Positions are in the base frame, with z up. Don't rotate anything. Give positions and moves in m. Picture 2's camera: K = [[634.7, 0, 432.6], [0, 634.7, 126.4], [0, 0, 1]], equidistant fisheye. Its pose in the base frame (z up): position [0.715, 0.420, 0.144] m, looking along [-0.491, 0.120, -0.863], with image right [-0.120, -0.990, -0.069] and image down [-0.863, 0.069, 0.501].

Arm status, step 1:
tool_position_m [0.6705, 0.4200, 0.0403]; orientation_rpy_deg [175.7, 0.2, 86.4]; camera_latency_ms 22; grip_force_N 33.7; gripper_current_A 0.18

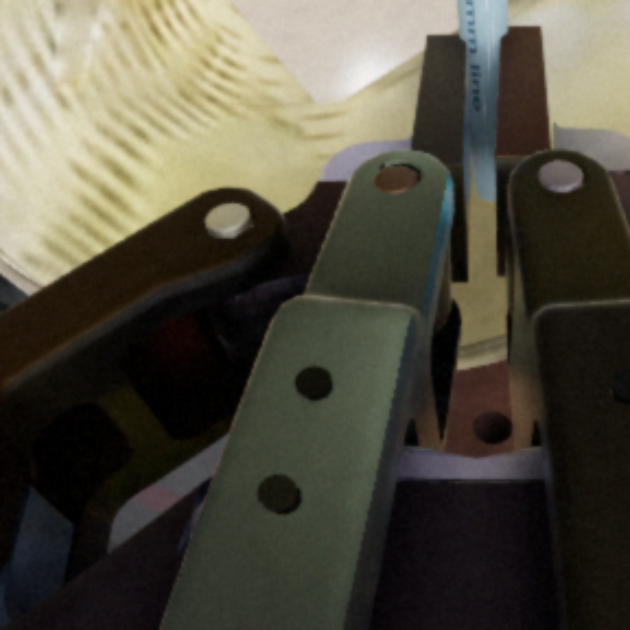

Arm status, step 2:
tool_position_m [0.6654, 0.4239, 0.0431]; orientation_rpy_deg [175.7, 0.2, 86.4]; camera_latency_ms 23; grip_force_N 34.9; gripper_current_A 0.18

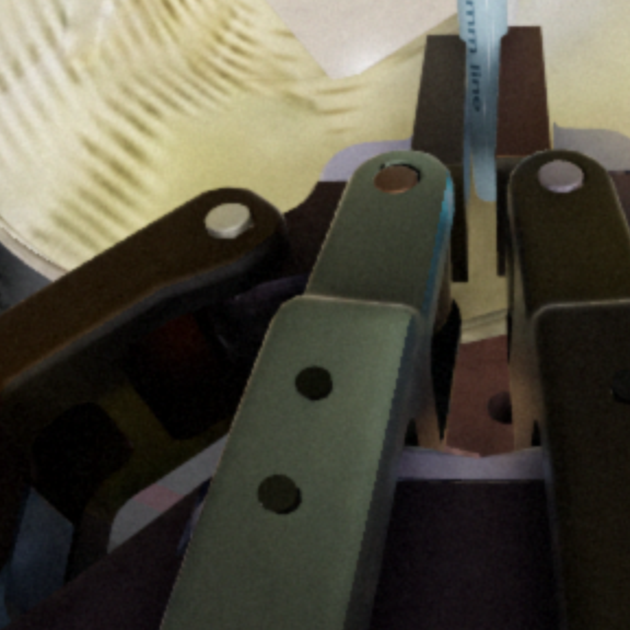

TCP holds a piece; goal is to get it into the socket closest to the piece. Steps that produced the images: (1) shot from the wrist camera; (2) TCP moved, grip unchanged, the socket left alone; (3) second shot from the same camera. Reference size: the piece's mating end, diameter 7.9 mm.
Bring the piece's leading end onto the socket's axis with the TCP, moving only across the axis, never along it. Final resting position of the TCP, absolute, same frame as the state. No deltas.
[0.6644, 0.4158, 0.0448]

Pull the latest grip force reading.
34.9 N
